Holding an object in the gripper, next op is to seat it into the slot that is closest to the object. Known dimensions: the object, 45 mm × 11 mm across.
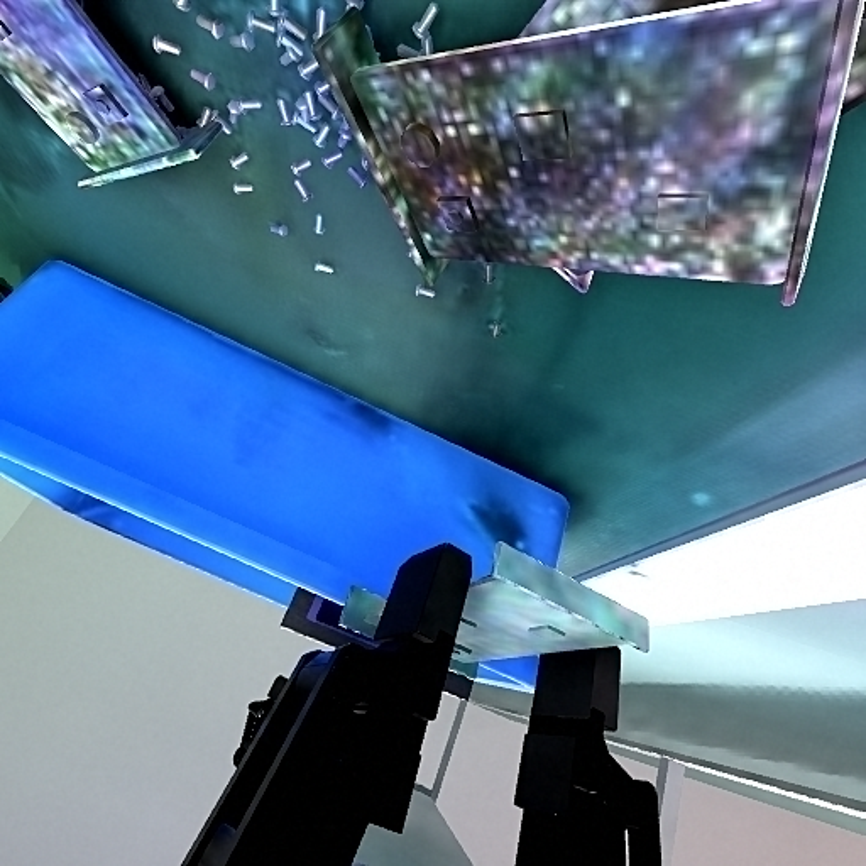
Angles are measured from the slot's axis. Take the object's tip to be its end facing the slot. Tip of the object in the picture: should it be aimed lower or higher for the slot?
higher
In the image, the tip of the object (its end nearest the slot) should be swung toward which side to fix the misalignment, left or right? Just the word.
right
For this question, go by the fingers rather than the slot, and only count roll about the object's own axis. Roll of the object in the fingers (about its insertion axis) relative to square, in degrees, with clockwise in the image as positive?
-2.9°
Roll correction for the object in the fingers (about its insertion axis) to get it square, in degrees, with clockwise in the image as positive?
2.9°
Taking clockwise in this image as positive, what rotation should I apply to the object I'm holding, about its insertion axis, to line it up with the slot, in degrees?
+2.3°
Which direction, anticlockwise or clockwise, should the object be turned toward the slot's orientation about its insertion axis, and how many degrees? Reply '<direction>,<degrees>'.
clockwise,2.3
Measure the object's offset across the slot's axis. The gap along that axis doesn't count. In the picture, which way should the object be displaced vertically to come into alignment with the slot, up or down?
Up
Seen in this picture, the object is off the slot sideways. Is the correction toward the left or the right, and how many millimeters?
Toward the left, 1.5 mm
